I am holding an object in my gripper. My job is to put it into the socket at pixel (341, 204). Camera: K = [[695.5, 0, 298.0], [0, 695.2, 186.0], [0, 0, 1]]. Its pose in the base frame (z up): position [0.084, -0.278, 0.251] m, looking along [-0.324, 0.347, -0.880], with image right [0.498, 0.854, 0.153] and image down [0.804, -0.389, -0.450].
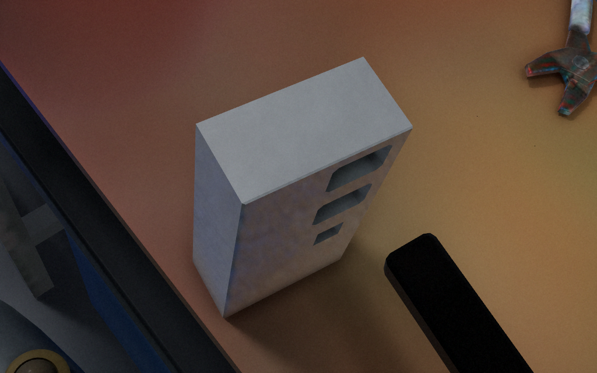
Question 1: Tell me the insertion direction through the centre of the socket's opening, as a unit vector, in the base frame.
[-1.00, 0.00, 0.00]

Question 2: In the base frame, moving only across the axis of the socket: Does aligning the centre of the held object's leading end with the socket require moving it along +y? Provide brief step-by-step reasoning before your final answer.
Move right ≈ -8.4 mm, along [0.00, 0.91, 0.42]
Move to the far side ≈ 8.5 mm, along [0.00, 0.42, -0.91]
y: -8.4 × 0.91 + 8.5 × 0.42 = -4.1 mm
Final answer: No

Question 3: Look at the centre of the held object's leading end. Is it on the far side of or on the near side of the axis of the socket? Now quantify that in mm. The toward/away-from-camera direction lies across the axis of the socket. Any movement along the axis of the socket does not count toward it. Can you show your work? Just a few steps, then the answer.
Leading end at [405, 248], socket at [341, 204]
Gap along the axis ≈ 23.1 mm
Pushed straight in, it lands at [361, 182]
Its miss has a component of 7.9 px to the near side
Scale that way ≈ 0.94 px/mm
Offset = 7.9 / 0.94 = 8.4 mm
Final answer: 8.4 mm to the near side

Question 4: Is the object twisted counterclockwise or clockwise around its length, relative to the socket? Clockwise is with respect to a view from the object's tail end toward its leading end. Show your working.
Across its leading end, its midline runs from [382, 261] to [427, 235]
Matched to the socket, that would run from [382, 260] to [426, 237]
So it's rolled about 10° counterclockwise
Final answer: Counterclockwise

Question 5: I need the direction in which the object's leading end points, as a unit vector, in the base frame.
[-1.00, 0.00, -0.06]

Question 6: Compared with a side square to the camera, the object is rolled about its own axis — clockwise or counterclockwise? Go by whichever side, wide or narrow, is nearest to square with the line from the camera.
Clockwise
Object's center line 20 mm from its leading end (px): [446, 308]
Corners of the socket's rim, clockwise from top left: [318, 207], [373, 181], [362, 201], [311, 227]
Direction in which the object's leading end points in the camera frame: [-0.50, -0.78, 0.37]
